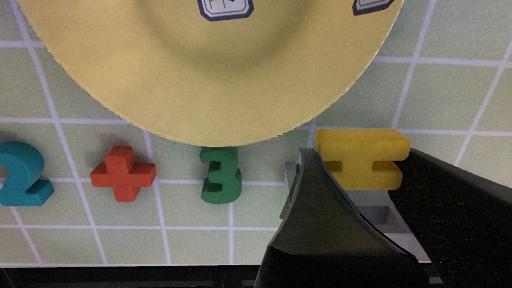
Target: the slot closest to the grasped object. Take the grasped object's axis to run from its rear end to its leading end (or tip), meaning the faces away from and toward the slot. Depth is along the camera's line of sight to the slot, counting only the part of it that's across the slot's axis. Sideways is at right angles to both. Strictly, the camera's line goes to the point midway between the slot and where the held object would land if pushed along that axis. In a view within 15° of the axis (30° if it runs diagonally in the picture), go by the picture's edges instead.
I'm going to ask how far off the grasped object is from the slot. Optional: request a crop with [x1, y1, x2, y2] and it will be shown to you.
[250, 50, 450, 250]
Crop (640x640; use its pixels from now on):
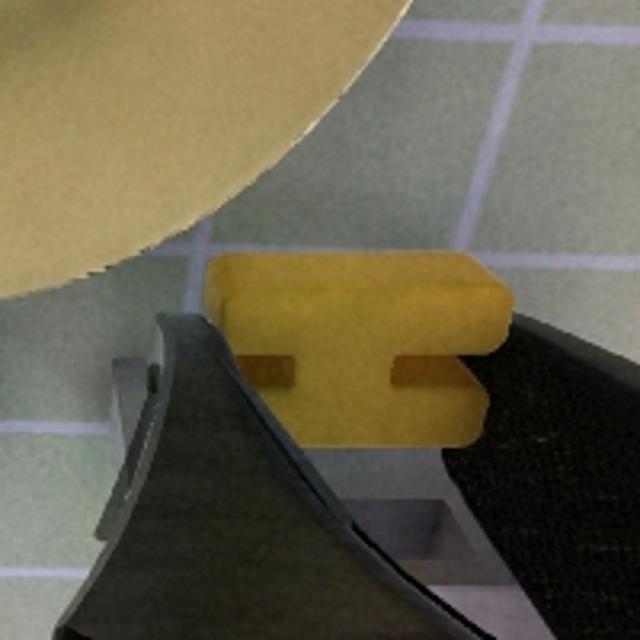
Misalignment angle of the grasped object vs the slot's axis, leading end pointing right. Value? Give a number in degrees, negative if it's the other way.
1
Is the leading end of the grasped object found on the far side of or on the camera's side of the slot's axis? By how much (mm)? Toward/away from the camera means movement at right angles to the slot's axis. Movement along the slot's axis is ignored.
3 mm to the camera's side
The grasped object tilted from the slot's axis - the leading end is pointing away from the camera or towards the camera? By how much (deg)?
3° towards
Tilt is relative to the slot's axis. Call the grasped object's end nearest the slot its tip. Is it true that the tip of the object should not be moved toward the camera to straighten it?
Yes
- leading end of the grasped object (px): x=328, y=425
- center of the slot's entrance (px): x=336, y=527
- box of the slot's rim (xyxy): [205, 498, 480, 559]
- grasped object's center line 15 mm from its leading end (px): x=346, y=323
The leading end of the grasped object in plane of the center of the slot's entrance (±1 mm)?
no
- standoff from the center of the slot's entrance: 19 mm
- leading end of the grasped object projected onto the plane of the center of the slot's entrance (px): x=308, y=532
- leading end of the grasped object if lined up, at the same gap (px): x=358, y=421
